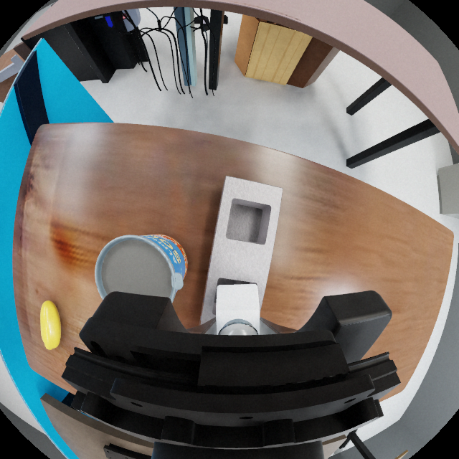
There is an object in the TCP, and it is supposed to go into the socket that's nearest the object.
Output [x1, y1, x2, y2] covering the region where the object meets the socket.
[180, 250, 280, 350]
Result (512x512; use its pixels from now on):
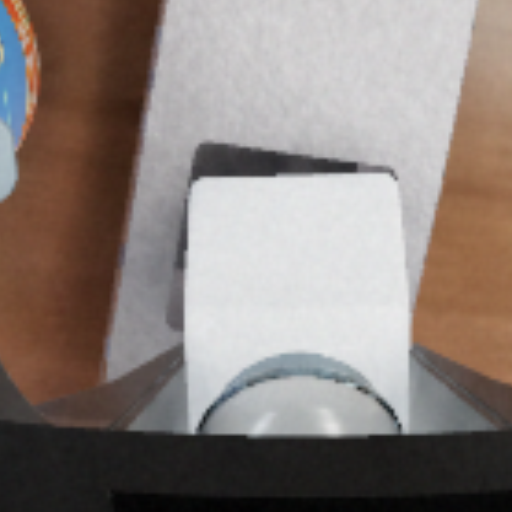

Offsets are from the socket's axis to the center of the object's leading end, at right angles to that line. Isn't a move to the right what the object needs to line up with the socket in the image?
No

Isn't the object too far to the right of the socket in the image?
Yes
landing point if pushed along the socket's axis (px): [293, 260]

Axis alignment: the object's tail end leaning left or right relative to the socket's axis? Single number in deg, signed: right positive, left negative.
-7

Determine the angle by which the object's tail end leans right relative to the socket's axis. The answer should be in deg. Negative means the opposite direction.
-7

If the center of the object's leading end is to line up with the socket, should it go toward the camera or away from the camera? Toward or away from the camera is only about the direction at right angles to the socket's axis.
toward
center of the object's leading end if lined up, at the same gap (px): [283, 257]
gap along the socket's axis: 0.0035 m
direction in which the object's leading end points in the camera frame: [0.03, -0.03, 1.00]
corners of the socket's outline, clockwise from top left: [196, 139], [400, 168], [360, 352], [163, 328]

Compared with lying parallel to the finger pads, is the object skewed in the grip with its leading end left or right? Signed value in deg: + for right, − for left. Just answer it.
0

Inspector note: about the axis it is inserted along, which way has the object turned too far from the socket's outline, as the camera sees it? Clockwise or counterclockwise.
counterclockwise
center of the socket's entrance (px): [281, 251]

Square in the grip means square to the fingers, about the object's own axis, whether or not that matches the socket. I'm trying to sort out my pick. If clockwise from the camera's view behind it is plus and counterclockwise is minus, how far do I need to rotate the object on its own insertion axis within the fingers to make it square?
2°

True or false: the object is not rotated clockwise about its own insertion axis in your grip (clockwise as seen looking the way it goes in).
True
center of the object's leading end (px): [295, 267]
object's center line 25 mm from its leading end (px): [297, 324]
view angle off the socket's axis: 21 degrees
